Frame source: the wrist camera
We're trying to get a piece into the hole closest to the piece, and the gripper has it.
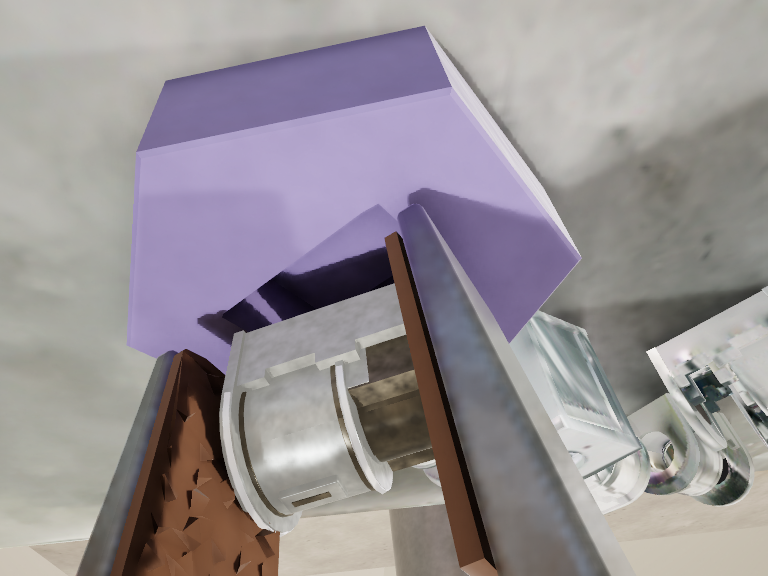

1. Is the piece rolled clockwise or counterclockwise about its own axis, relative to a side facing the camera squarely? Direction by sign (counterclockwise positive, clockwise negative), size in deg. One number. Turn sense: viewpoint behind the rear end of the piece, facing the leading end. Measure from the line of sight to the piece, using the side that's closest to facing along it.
16
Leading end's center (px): (356, 355)
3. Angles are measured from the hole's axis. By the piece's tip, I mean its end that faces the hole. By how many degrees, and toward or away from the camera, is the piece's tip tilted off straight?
11 degrees, away from the camera.
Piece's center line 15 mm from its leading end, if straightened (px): (362, 426)
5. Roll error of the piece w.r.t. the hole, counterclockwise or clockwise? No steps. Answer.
Clockwise
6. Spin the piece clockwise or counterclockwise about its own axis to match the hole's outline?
Counterclockwise
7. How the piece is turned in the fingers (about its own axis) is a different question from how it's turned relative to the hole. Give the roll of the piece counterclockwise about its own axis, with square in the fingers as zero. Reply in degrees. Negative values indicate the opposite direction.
-13
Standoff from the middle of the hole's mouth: 5.6 mm
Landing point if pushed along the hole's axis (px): (354, 333)
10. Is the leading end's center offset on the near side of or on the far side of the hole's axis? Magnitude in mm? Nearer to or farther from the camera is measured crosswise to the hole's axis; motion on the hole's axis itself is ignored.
Far side, 8.5 mm
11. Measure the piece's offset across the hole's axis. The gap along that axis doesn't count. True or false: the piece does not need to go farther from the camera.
True
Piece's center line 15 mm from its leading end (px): (362, 416)
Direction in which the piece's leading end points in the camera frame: [-0.10, -0.57, 0.81]
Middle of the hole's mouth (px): (350, 304)
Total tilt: 11°
